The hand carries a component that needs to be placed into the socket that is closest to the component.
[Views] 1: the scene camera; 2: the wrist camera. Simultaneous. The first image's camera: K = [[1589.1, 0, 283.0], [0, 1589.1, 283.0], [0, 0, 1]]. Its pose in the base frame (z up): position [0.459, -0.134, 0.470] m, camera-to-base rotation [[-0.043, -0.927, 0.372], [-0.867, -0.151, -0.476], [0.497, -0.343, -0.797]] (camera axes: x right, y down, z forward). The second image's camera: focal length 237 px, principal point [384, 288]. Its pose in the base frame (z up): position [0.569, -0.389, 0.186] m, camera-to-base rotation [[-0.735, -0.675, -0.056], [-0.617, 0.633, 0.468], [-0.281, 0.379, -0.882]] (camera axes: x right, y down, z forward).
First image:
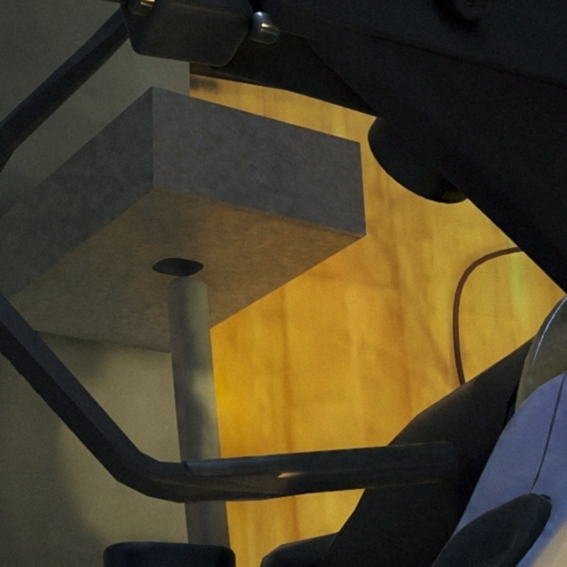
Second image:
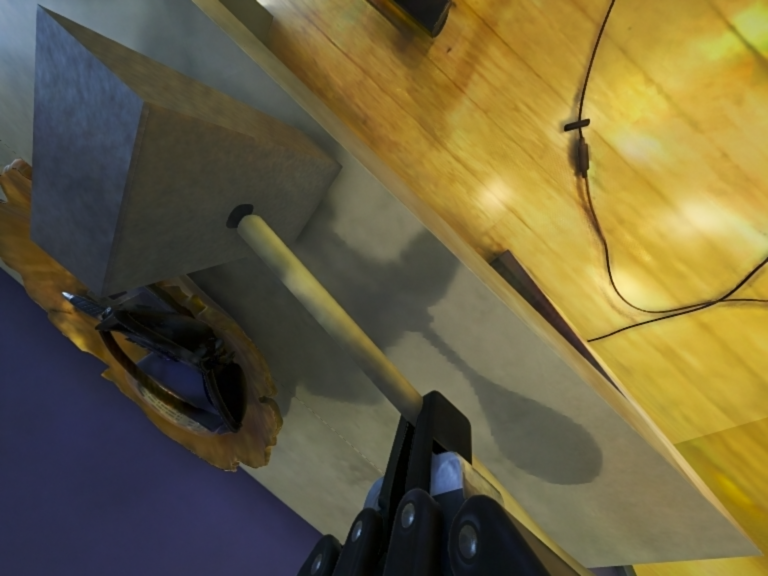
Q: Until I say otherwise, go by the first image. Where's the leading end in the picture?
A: [185, 283]
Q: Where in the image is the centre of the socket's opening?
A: [177, 267]
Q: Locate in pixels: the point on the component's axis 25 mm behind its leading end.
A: [192, 363]
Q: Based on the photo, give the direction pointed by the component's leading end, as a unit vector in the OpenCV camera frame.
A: [-0.10, -0.87, 0.48]
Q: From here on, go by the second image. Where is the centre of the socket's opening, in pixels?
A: [240, 216]
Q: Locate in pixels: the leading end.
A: [247, 223]
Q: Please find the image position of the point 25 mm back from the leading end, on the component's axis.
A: [285, 264]
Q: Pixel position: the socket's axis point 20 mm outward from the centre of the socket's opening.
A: [274, 247]
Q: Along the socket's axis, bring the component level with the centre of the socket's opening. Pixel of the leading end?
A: [237, 214]
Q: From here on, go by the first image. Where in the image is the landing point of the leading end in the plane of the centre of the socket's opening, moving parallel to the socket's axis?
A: [185, 265]
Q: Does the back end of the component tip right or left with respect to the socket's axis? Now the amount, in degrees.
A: 3° right
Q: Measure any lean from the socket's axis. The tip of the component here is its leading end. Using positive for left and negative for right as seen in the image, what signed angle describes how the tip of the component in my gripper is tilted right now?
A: 3°
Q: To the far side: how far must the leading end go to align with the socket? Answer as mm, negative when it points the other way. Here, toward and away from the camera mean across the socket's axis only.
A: +1.0
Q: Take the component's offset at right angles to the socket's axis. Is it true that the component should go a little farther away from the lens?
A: Yes
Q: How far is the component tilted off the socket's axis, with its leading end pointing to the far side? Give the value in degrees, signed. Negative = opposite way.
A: +7
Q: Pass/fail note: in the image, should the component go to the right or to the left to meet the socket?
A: To the left
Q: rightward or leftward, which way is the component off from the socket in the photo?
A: rightward
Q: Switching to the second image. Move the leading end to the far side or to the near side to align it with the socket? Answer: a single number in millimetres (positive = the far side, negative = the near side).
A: +2.4
